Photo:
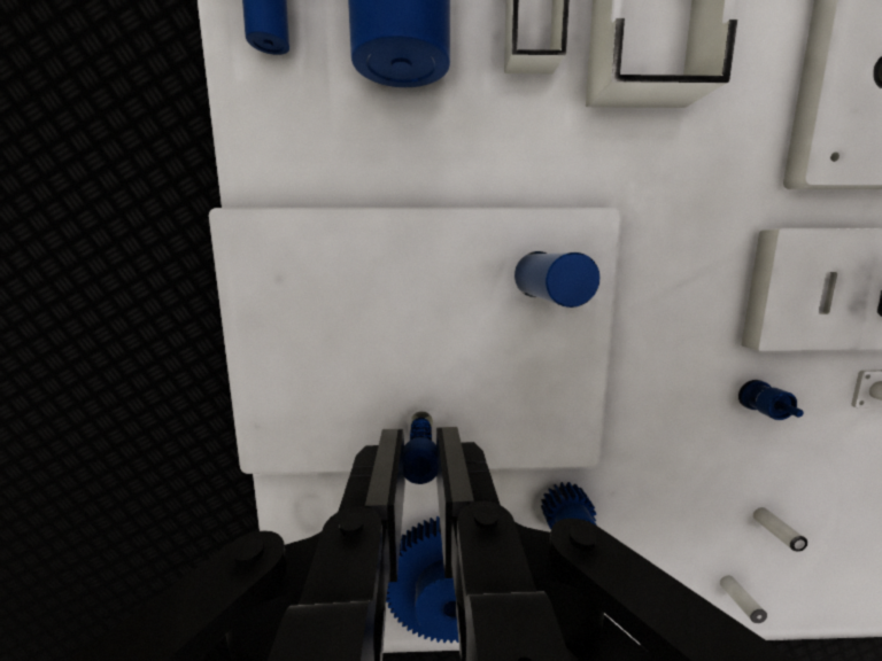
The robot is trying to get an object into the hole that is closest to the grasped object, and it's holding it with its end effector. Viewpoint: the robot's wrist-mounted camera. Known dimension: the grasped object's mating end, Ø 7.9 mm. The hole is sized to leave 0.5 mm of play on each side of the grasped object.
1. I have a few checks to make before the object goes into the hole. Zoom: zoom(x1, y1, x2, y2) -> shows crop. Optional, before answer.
zoom(350, 370, 470, 490)
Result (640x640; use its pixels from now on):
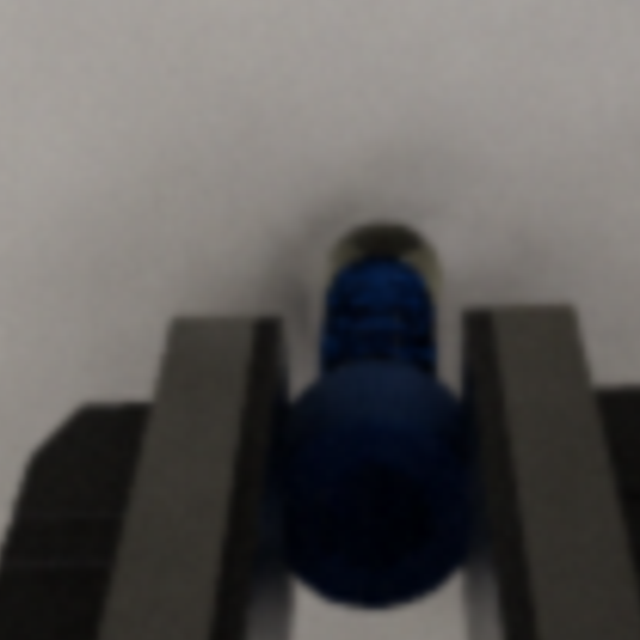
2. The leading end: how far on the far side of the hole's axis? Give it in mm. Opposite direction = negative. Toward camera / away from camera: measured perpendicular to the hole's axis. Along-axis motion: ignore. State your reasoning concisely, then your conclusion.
Leading end at [379, 304], hole at [382, 279]
Gap along the axis ≈ 7.6 mm
Pushed straight in, it lands at [381, 259]
Its miss has a component of 19.8 px towards the camera
Scale that way ≈ 12.14 px/mm
Offset = 19.8 / 12.14 = 1.6 mm
Answer: -1.6
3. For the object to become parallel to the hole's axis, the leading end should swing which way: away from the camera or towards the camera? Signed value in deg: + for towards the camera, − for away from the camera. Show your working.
If it were straight, the object would be seen about 26° from end-on
It's seen about 26° from end-on
Its rear end leans 26 - 26 = 0°
Answer: 0
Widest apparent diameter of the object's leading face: 110 px
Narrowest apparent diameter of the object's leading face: 101 px
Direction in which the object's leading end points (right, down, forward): [-0.05, -0.19, 0.98]
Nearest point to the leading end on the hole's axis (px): [379, 325]
